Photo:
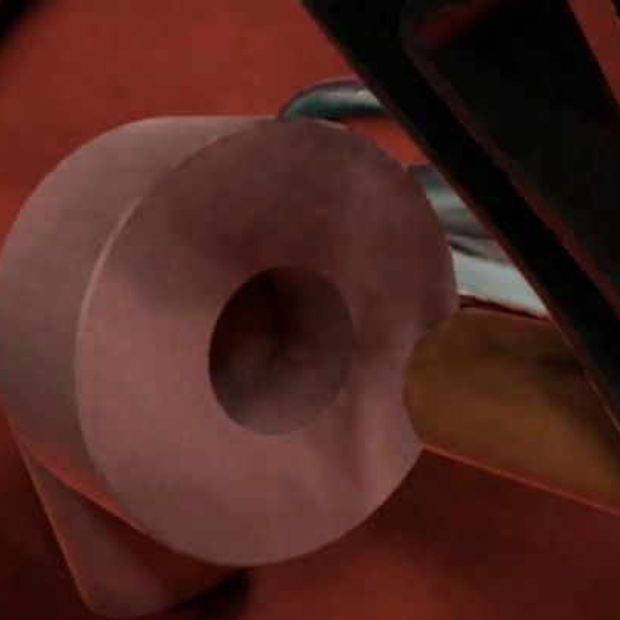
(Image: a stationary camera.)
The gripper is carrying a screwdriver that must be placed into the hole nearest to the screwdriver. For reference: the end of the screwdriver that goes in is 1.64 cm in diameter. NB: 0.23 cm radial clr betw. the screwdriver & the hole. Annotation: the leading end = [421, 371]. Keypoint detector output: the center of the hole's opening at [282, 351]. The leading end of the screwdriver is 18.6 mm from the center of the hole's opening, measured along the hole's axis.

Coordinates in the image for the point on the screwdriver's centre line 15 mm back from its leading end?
[550, 406]
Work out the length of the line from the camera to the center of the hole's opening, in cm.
15.3 cm
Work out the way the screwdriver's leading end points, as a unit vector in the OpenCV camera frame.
[-0.67, -0.28, 0.68]
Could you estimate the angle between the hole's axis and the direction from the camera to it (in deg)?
36°
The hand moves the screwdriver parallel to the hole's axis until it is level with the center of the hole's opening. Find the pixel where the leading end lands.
[321, 344]
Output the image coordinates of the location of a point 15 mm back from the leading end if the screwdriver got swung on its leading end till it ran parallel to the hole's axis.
[521, 398]
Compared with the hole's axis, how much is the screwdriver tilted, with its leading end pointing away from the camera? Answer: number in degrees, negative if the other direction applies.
-20
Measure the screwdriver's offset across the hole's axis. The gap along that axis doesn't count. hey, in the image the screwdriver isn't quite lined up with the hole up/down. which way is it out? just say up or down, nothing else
up
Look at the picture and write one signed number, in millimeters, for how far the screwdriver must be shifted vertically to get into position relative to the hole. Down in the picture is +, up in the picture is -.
+2 mm
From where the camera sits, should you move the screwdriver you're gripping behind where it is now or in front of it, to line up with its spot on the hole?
In front
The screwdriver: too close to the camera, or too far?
Too far
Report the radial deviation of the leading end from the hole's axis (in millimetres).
6 mm
